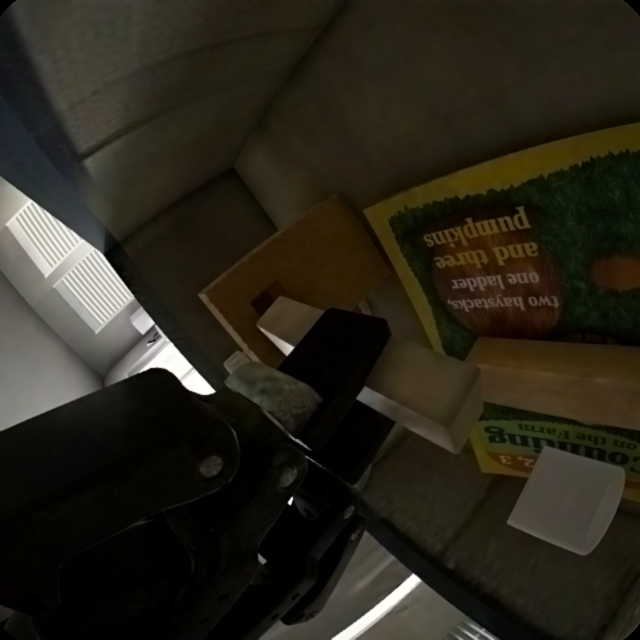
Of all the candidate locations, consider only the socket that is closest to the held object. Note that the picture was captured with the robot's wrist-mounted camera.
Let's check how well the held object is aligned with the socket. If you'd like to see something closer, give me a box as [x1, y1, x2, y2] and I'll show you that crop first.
[150, 180, 460, 490]
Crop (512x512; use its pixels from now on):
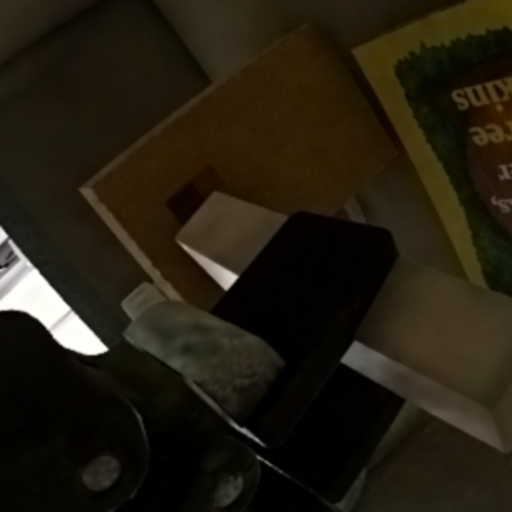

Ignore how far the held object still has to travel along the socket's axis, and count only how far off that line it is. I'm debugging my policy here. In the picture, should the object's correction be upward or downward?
Upward

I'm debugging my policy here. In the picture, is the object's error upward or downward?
Downward

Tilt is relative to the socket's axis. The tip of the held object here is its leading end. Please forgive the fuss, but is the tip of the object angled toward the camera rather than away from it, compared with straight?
Yes

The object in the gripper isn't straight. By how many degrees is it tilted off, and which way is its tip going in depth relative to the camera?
17°, tip toward the camera

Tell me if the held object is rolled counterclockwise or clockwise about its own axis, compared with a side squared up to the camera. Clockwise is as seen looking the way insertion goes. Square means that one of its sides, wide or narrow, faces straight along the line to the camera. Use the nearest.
Clockwise

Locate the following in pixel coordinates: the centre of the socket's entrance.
(216, 220)

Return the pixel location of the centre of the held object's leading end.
(222, 245)

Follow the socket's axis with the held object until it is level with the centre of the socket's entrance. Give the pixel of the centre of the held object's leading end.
(207, 241)

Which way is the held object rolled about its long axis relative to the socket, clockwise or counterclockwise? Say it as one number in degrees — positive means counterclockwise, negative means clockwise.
8

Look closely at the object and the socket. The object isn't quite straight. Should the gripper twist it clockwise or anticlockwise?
clockwise

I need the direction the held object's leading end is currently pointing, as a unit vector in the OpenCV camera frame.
[-0.65, -0.26, 0.71]

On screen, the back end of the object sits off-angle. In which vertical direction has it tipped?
Down

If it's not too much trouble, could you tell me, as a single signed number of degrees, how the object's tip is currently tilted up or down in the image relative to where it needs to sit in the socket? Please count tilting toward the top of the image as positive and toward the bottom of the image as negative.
+8°

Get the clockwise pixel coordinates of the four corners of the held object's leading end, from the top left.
(214, 189), (265, 251), (230, 296), (172, 237)

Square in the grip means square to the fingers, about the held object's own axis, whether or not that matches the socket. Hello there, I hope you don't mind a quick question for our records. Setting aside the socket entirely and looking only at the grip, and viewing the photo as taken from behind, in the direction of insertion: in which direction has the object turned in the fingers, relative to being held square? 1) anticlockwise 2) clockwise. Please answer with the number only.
1

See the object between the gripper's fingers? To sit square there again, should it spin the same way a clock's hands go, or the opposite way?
It should spin the same way as a clock's hands, by 6°.

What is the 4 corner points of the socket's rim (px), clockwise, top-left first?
(163, 202), (210, 163), (265, 237), (223, 276)

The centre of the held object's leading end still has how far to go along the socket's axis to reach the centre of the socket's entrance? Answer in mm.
11 mm
